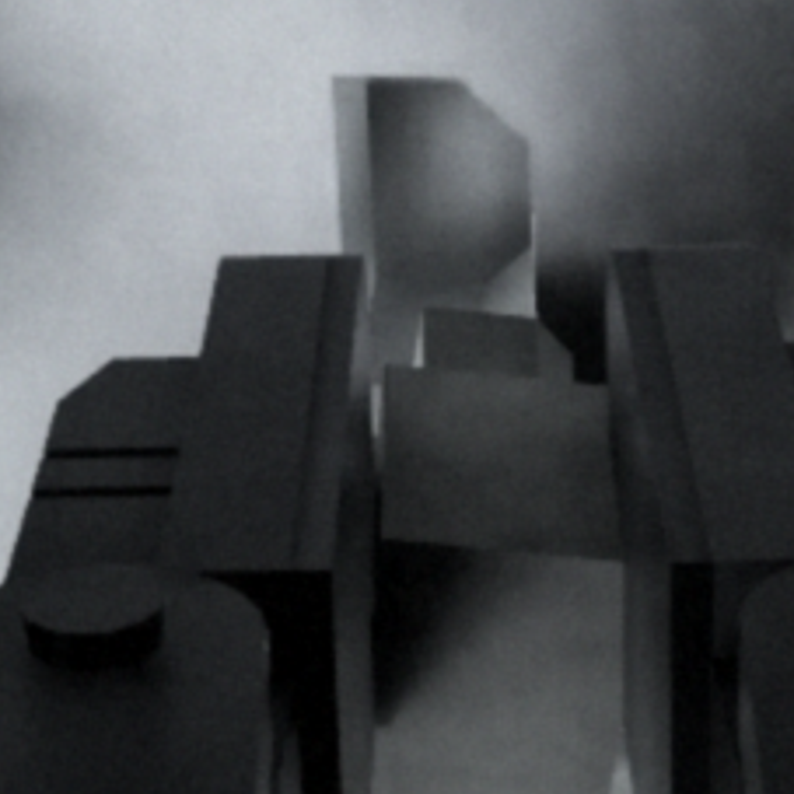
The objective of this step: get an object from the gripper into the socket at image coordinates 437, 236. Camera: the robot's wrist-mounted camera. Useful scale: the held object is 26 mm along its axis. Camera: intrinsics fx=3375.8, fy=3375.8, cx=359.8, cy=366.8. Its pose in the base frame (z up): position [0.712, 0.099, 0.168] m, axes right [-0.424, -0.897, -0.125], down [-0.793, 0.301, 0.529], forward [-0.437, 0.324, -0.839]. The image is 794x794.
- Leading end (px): x=479, y=446

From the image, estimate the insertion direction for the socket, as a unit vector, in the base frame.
[0.00, 0.00, -1.00]
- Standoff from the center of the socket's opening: 3.1 mm

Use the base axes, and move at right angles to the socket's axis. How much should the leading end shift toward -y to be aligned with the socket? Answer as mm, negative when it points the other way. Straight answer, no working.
+2.2
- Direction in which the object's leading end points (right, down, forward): [0.02, -0.51, 0.86]

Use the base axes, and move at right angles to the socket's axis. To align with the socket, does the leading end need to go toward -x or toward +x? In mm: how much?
+x, 11.2 mm
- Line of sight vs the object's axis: 32 deg

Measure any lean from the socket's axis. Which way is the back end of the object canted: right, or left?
It's canted right.
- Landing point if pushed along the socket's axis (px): x=485, y=415

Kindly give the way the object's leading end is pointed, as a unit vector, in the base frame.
[0.02, 0.11, -0.99]

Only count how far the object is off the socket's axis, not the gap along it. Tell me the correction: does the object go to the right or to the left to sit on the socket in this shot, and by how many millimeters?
To the left, 4.4 millimeters

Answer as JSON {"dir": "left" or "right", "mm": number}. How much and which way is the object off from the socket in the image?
{"dir": "right", "mm": 4.4}
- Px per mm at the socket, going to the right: 18.9

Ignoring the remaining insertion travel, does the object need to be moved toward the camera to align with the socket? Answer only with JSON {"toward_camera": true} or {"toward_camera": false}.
{"toward_camera": true}

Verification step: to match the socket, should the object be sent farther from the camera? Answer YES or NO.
NO

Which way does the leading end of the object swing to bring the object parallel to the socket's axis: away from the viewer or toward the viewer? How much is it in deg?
Toward, 3 deg

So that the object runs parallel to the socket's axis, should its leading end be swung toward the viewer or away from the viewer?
Toward

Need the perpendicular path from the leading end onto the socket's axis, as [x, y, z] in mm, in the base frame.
[11.2, -2.2, 0.0]
